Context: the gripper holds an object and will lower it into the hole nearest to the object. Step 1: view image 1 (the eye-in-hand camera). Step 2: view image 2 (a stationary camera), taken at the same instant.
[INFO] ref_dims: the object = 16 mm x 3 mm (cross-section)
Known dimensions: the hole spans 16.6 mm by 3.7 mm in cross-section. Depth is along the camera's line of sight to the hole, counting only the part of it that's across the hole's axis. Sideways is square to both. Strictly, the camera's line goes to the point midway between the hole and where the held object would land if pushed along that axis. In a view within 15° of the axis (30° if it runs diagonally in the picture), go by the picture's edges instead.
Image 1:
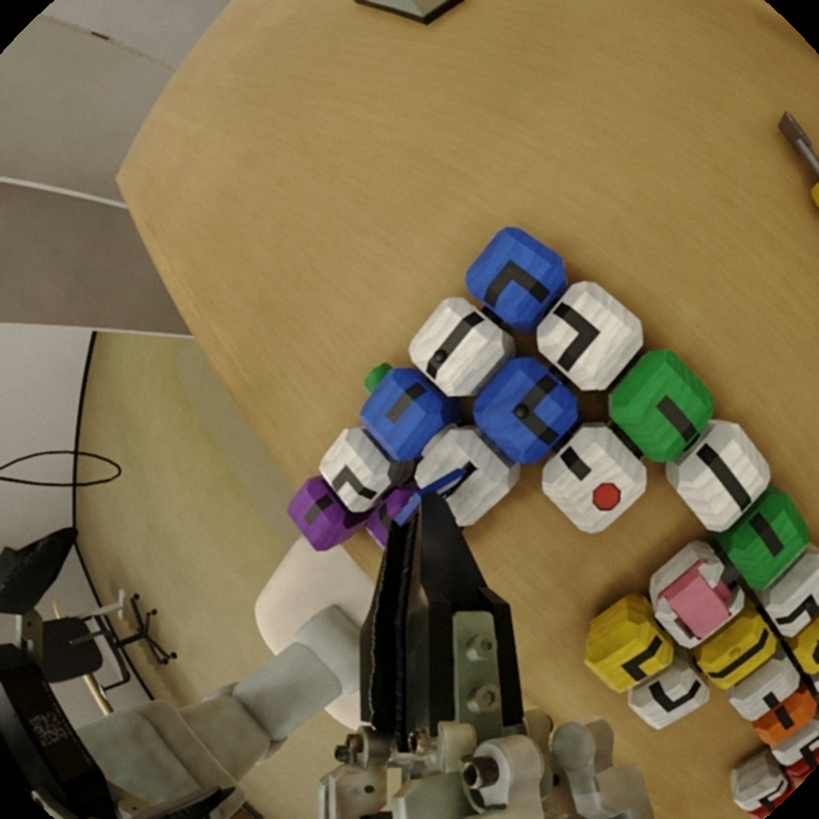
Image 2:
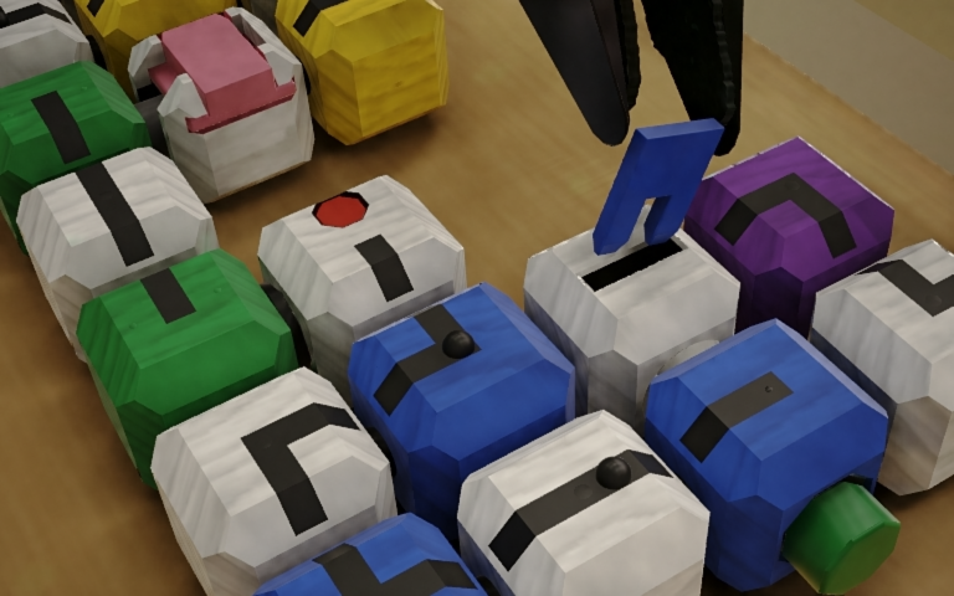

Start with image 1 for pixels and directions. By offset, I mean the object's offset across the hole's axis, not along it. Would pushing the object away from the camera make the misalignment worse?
No
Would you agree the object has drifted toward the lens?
Yes
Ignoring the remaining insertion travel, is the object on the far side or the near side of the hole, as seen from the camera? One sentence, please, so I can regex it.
It is on the near side.
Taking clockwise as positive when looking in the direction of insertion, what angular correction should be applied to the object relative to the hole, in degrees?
2°
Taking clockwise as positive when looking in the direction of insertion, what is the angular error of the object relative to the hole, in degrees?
-2°
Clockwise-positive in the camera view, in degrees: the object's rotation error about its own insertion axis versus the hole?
-2°
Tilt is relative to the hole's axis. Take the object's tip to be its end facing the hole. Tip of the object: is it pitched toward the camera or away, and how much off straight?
Toward, 20°
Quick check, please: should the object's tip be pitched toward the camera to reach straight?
No
